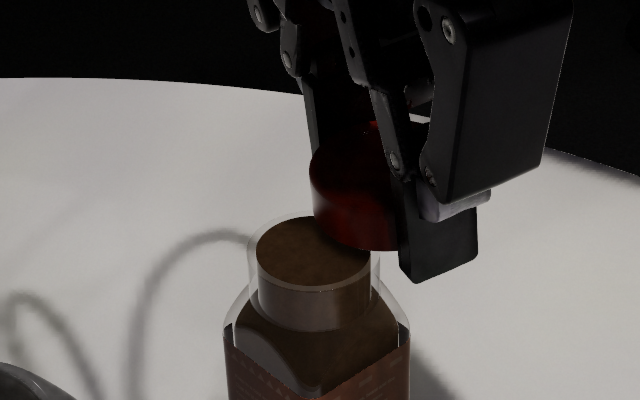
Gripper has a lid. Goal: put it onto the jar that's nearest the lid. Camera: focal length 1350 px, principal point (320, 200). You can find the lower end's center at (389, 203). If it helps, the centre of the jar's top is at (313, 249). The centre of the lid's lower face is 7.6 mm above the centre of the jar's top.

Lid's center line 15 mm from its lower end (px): (386, 160)
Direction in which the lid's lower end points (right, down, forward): [0.10, 0.80, 0.60]
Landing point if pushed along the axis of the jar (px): (389, 224)
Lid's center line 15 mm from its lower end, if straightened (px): (389, 159)
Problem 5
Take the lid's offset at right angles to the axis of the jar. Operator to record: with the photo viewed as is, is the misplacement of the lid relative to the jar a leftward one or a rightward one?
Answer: Rightward
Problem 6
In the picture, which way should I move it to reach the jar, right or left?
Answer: left
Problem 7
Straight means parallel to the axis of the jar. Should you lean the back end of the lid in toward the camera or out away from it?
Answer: away
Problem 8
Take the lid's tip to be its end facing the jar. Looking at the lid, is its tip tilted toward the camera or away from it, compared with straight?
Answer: away
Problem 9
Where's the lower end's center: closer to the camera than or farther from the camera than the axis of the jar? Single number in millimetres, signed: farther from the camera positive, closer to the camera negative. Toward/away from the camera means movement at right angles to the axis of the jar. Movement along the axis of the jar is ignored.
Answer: 11.2
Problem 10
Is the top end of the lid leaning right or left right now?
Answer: Left
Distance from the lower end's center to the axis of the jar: 24.6 mm
